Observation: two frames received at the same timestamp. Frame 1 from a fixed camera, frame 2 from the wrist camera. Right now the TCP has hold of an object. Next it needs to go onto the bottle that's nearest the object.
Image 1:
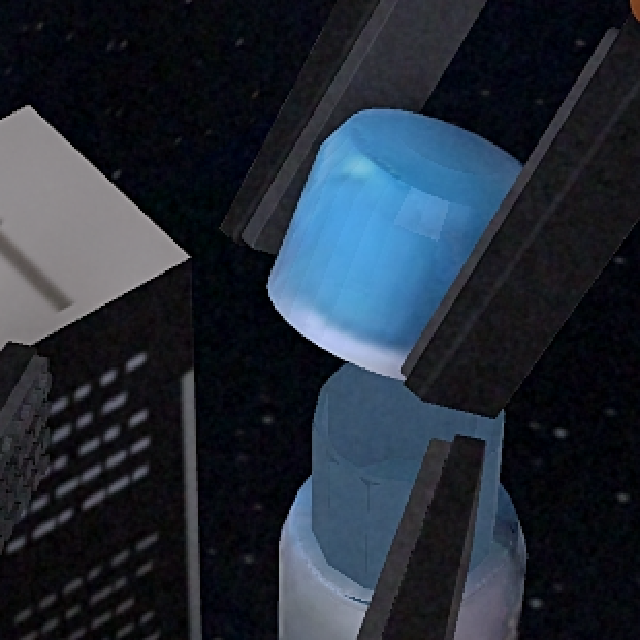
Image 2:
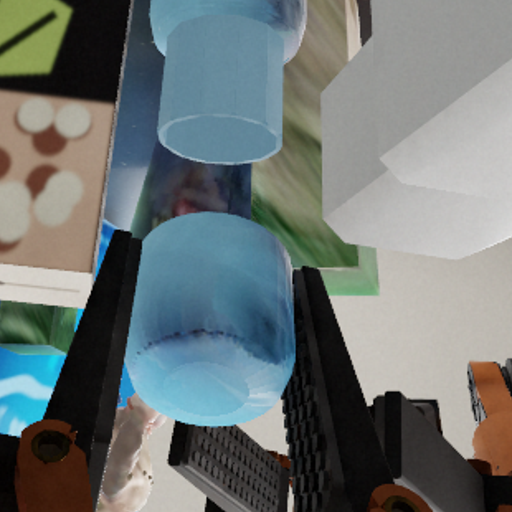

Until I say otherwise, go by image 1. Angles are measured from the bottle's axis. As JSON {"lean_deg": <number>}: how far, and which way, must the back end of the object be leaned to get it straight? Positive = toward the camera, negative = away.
{"lean_deg": 22}
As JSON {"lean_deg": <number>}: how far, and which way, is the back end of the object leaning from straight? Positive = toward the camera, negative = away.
{"lean_deg": -22}
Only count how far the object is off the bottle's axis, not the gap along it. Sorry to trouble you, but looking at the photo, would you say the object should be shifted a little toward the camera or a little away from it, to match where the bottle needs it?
away
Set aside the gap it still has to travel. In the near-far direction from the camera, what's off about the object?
It's too near the camera.
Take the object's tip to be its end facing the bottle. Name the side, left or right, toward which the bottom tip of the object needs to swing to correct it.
right
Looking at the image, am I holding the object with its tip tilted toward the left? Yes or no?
Yes
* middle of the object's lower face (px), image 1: x=379, y=320
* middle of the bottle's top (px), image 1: x=409, y=416
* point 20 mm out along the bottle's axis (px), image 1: x=412, y=336
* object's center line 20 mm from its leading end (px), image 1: x=422, y=214
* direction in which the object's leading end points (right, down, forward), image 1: [-0.33, 0.85, 0.42]
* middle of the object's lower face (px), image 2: x=213, y=269
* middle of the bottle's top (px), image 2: x=220, y=141
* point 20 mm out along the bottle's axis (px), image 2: x=215, y=216
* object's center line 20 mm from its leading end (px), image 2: x=209, y=339
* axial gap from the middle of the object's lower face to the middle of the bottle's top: 31 mm
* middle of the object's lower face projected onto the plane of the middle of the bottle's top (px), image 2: x=220, y=154
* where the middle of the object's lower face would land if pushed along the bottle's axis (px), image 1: x=375, y=444
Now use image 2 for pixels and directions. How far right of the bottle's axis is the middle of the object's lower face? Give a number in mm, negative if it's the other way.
0
